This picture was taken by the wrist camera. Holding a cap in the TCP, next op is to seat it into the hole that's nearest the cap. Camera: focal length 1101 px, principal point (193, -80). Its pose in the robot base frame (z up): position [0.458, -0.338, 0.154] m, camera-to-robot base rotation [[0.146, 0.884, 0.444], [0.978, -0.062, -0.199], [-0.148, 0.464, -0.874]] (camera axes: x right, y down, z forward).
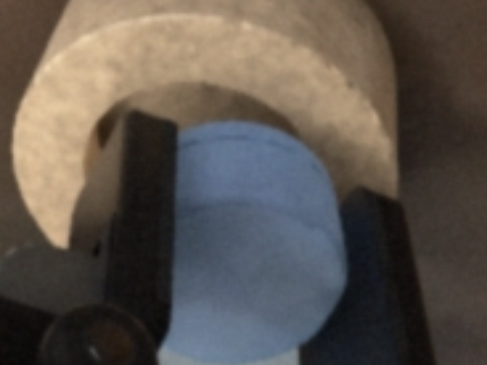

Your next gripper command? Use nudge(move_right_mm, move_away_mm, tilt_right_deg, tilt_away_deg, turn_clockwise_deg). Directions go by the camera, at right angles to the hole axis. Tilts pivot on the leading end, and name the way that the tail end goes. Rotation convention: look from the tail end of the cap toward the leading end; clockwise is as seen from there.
nudge(-4.8, 2.6, -9, 4, 0)
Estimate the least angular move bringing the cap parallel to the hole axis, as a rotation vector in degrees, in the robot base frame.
[10, 1, 0]
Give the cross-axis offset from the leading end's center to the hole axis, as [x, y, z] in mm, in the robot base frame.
[1.1, -5.3, 0.0]
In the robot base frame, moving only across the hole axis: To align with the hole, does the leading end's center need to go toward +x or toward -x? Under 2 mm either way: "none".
none
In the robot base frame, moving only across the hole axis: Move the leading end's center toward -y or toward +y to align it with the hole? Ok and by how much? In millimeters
5.3 mm -y
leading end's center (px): (228, 206)
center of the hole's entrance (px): (200, 180)
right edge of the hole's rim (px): (318, 205)
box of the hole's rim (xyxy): [82, 82, 320, 269]
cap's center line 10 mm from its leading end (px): (231, 255)
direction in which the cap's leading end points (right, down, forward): [-0.02, -0.43, 0.90]
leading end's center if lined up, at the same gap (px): (193, 213)
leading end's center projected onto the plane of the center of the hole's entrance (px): (233, 174)
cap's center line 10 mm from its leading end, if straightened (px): (219, 257)
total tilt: 10°
